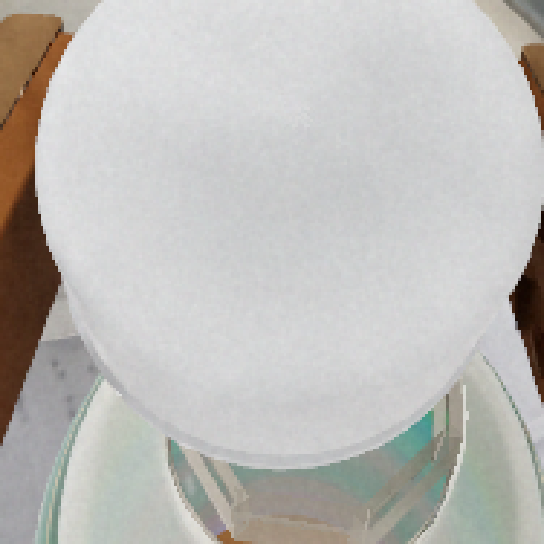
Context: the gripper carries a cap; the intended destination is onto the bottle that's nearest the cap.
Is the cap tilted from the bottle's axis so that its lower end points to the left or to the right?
left
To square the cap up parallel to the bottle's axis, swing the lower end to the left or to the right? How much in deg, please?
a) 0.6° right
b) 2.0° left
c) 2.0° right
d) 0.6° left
c
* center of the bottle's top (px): (317, 349)
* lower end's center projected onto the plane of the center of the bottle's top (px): (280, 317)
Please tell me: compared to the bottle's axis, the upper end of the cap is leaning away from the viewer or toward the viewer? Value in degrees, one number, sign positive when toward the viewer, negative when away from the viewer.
9.4
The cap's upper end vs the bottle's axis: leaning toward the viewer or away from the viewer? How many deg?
9.4° toward
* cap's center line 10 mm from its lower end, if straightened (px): (287, 132)
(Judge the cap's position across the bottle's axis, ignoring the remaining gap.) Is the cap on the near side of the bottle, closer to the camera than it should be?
No
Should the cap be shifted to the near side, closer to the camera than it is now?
Yes
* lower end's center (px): (284, 216)
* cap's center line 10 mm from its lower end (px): (291, 156)
